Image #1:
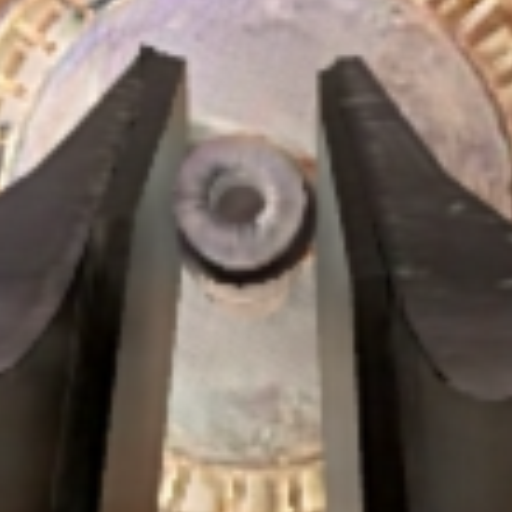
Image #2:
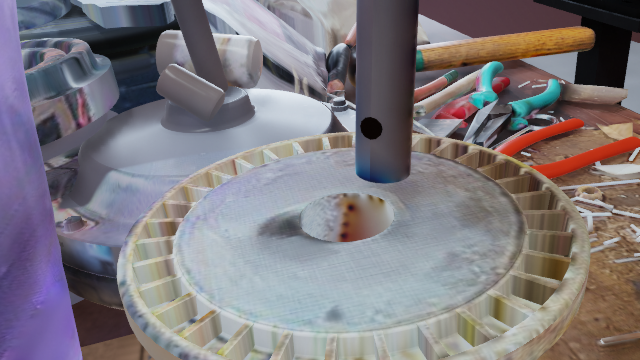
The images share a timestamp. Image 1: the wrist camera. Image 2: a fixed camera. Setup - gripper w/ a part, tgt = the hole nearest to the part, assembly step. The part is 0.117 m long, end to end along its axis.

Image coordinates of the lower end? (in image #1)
(248, 278)
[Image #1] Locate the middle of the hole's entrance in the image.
(257, 207)
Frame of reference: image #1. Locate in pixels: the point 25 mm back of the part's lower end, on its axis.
(247, 268)
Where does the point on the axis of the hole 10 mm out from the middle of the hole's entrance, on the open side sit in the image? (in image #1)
(252, 200)
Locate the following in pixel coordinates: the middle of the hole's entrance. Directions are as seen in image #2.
(346, 215)
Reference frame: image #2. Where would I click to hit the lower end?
(382, 172)
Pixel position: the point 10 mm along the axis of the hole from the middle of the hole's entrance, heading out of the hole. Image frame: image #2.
(343, 184)
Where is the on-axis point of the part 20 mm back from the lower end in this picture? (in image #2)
(384, 96)
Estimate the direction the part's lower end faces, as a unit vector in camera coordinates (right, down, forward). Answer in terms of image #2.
[0.02, 0.91, 0.41]
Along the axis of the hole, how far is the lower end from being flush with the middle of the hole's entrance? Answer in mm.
18.0 mm
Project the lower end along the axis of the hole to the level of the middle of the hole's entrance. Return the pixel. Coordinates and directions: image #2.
(385, 233)
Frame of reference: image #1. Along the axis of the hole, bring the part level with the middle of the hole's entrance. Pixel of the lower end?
(257, 286)
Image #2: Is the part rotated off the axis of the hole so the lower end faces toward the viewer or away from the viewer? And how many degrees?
toward, 2.8 deg
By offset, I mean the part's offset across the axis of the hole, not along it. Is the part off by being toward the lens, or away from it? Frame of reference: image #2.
Toward the lens, 10.2 mm.
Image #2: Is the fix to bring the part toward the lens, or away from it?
Away from the lens, 10.2 mm.
